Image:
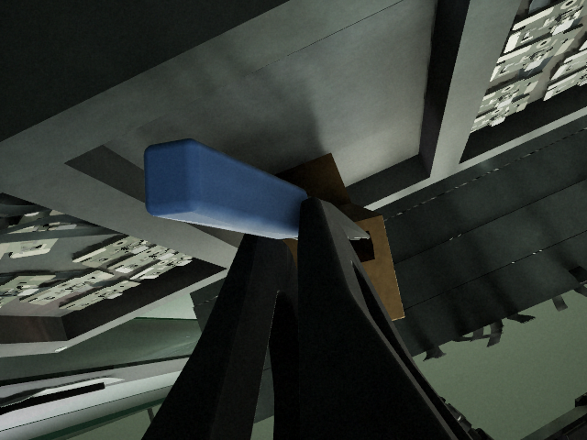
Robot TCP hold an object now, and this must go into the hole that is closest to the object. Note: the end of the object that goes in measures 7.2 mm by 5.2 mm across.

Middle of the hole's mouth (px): (355, 249)
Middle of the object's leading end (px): (364, 237)
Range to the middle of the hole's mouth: 18.8 cm
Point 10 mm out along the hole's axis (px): (362, 253)
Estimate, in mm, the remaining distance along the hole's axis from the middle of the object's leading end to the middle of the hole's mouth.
Unclear from nearly end-on: probably 0 to 17 mm. A look from the side would help.
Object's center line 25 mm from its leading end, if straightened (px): (384, 249)
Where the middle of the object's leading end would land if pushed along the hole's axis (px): (360, 234)
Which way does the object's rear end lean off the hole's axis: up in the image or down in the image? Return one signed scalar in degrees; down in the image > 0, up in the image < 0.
-11
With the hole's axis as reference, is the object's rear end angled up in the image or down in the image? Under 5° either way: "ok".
Up
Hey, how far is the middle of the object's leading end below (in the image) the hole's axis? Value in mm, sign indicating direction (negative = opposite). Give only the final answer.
-4.6
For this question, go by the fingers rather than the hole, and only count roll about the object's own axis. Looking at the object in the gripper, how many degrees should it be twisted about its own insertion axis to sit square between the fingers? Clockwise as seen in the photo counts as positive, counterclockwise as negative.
-16°
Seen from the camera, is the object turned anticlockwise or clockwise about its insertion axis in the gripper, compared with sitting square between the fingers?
Clockwise
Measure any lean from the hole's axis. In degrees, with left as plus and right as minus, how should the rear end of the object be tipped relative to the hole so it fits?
-26°
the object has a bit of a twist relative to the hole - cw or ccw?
cw
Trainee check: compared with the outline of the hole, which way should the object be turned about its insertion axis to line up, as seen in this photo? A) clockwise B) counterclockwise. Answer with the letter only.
B
